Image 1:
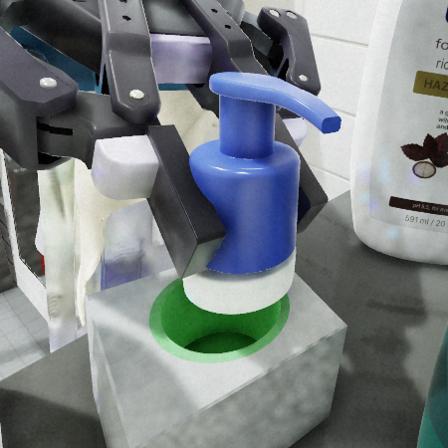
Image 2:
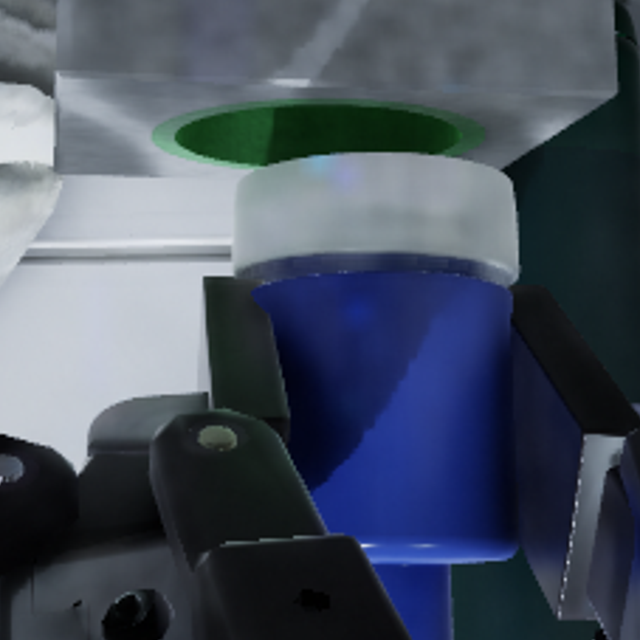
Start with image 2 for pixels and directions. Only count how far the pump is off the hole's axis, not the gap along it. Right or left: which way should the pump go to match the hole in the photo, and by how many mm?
Left, 6.5 mm
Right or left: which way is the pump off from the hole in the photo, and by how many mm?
Right, 6.5 mm
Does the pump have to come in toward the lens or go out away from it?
out
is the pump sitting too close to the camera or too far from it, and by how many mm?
too close to the camera, 0.7 mm
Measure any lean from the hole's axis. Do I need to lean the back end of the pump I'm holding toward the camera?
No.
